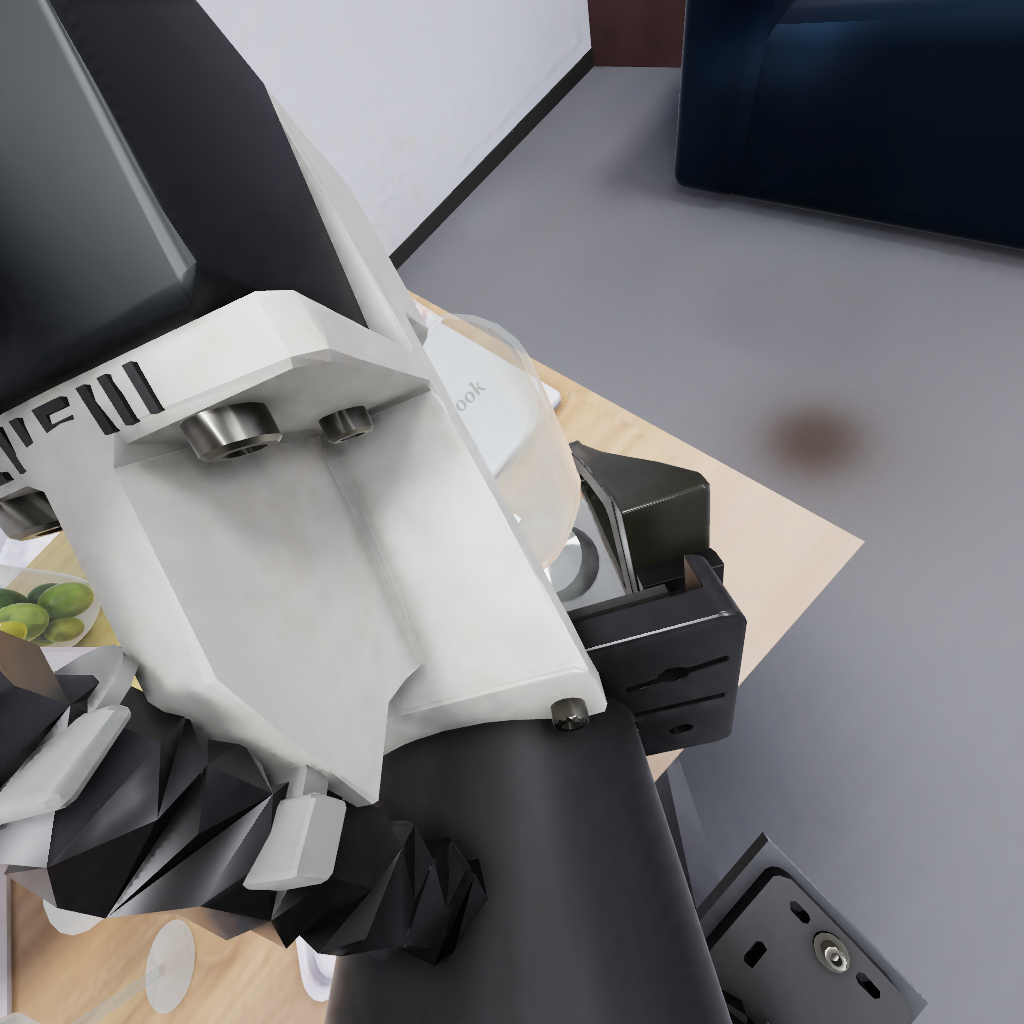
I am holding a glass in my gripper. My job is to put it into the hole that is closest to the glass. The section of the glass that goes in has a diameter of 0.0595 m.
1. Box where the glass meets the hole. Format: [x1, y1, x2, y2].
[470, 480, 630, 640]
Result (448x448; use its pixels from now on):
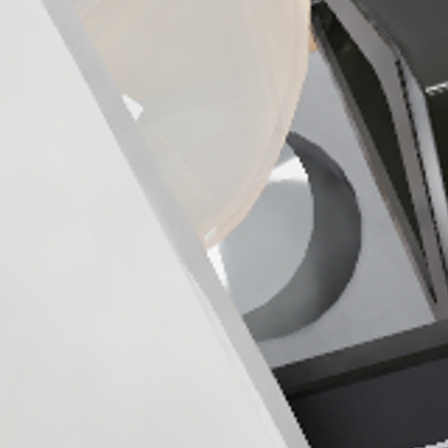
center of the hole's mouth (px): [250, 229]
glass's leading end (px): [203, 211]
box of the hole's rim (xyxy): [145, 126, 361, 342]
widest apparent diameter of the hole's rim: 219 px
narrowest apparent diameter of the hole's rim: 213 px
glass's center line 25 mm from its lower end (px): [187, 193]
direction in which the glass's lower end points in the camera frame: [0.24, 0.30, 0.92]
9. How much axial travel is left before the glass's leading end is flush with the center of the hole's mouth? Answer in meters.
Can't tell exactly from this far: probably 0.0060 to 0.0360 m. A closer look would settle it.
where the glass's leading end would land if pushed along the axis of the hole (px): [214, 221]
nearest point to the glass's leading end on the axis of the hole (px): [241, 220]
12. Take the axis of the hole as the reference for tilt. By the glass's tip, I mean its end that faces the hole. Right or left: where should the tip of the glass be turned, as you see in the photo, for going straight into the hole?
right
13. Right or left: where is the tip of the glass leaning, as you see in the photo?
left
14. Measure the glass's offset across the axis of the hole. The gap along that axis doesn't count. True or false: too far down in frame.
False
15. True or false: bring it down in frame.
True
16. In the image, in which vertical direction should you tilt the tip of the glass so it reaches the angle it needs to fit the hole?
Down
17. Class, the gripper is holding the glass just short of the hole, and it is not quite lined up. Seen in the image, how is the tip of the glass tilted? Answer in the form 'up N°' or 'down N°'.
up 3°
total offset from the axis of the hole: 0.0109 m
